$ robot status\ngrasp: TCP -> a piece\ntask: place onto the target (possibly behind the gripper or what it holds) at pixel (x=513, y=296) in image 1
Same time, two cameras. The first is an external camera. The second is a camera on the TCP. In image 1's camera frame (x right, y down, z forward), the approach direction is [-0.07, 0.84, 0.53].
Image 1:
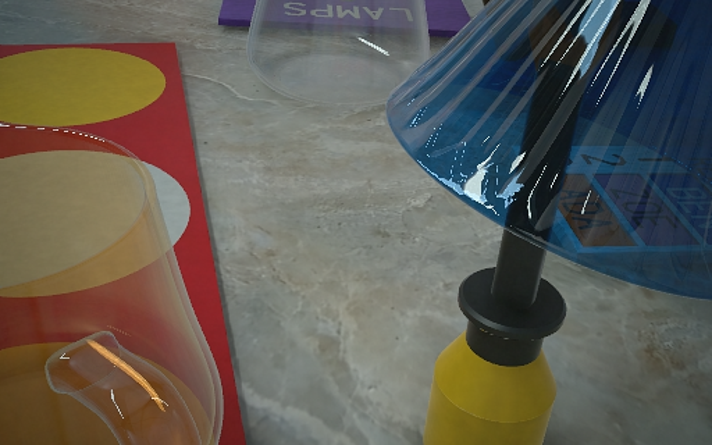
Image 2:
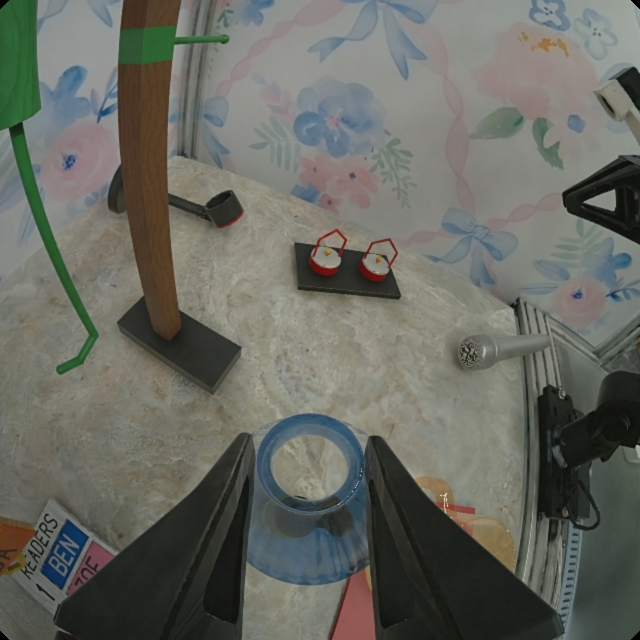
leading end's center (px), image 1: (580, 174)
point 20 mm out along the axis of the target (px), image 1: (526, 234)
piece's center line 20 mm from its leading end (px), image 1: (619, 97)
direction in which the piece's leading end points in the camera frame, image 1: [-0.31, 0.83, 0.46]
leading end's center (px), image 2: (309, 497)
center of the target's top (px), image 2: (296, 516)
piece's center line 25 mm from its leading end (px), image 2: (309, 490)
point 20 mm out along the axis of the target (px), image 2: (303, 516)
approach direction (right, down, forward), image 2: [-0.27, 0.58, 0.77]
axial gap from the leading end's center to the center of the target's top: 42.4 mm
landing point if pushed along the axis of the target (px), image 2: (293, 501)
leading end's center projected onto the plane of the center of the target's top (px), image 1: (544, 317)
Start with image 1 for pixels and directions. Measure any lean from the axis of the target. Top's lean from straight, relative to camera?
7.4° away from the camera.
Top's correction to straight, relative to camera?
7.4° toward the camera.
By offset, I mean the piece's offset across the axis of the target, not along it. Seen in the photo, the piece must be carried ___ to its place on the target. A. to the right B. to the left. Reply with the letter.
B
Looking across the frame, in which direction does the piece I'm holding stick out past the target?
To the right.
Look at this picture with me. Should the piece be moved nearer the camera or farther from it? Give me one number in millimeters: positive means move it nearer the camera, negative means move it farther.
-5.7 mm
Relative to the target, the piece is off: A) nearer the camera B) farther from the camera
A
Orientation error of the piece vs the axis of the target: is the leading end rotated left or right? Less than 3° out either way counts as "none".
left
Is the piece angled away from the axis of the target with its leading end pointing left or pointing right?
left
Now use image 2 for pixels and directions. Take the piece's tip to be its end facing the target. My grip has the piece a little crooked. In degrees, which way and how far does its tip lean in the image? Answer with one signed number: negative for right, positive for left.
-13.5°
